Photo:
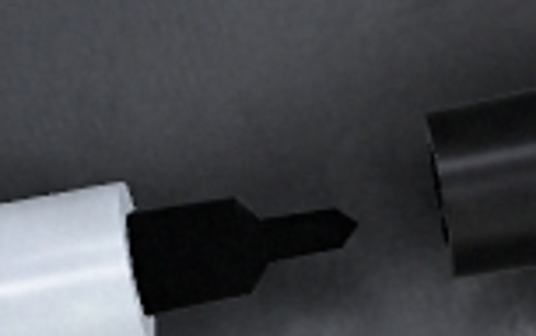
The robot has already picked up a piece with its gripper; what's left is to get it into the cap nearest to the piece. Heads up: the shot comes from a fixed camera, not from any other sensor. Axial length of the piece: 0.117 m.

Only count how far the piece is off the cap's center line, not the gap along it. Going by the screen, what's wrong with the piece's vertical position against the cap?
It's low

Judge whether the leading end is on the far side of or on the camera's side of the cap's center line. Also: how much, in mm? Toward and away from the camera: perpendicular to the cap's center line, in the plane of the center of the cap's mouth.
Hard to tell from this view: probably between 6 mm to the camera's side and 23 mm to the far side. A closer look or another angle would help.

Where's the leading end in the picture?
(359, 223)

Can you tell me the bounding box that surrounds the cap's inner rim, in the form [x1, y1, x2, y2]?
[428, 141, 449, 250]

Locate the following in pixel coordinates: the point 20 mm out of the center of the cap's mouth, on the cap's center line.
(228, 234)

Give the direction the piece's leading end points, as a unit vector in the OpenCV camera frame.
[0.98, -0.18, 0.11]

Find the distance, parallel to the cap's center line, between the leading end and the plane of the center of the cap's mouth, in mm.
8 mm

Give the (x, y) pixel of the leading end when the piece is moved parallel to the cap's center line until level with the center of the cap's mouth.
(440, 209)
